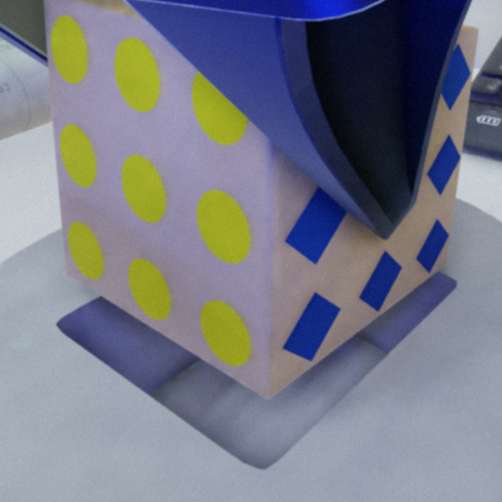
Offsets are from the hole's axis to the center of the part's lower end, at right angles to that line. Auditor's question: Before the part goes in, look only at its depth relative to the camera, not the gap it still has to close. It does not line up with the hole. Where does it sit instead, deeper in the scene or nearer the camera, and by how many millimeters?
Deeper in the scene, 4 mm
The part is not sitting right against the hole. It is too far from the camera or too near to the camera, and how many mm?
Too far from the camera, by 4 mm.
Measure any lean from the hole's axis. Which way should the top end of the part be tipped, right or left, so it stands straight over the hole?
It should be tipped left.
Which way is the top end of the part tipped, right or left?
It's tipped right.
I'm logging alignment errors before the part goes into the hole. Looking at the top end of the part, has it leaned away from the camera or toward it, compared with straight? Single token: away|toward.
away
